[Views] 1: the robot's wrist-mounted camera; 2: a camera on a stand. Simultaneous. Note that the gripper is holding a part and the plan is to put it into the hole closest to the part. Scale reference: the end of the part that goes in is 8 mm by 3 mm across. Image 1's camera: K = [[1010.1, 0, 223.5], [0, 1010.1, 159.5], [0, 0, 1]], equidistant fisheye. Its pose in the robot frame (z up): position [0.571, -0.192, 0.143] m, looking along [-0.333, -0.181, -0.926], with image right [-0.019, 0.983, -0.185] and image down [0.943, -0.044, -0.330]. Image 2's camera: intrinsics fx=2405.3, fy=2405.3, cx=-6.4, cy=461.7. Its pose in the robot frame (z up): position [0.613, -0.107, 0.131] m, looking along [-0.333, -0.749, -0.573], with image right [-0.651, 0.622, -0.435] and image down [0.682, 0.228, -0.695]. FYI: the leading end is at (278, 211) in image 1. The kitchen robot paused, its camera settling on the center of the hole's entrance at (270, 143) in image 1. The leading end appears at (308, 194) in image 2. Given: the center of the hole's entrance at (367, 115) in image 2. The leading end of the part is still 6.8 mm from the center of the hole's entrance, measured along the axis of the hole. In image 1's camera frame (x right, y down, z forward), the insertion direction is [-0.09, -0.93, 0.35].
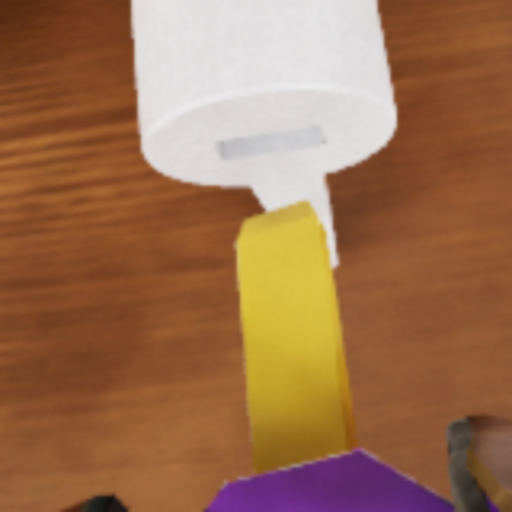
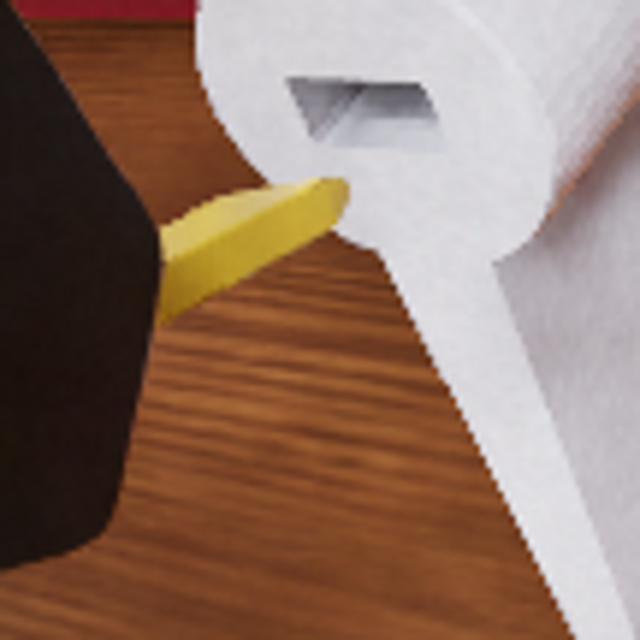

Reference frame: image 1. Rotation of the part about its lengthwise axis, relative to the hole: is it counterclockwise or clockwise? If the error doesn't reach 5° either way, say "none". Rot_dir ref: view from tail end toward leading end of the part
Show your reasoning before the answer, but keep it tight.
Across its leading end, its midline runs from (242, 223) to (314, 200)
Matched to the hole, that would run from (240, 218) to (316, 205)
So it's rolled about 12° counterclockwise
=> Counterclockwise
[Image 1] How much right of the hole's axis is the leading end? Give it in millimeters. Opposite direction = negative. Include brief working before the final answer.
Leading end at (278, 211), hole at (270, 143)
Gap along the axis ≈ 6.8 mm
Pushed straight in, it lands at (270, 144)
Its miss has a component of 0.3 px left
Scale that way ≈ 10.48 px/mm
Offset = 0.3 / 10.48 = 0.0 mm
=> 0.0
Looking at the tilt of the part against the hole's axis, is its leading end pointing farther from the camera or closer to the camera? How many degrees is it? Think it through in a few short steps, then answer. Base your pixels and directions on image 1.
If it were straight, the part would be seen about 73° from end-on
It's seen about 50° from end-on
Its tail end leans 73 - 50 = 23° closer to the camera, so its leading end points farther from the camera
=> Farther, 23°
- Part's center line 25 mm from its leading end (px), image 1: (305, 453)
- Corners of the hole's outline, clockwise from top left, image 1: (211, 142), (321, 124), (326, 144), (222, 160)
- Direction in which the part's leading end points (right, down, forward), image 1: [-0.05, -0.73, 0.68]
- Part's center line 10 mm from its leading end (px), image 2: (202, 252)
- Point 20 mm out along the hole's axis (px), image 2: (184, 346)
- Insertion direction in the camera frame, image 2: [0.57, -0.70, 0.42]
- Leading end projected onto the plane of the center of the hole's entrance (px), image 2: (368, 119)
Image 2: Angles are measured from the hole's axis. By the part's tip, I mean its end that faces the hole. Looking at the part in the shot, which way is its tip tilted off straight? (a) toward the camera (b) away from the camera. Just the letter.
b
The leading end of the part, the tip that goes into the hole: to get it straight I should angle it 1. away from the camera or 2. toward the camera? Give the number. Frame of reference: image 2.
2
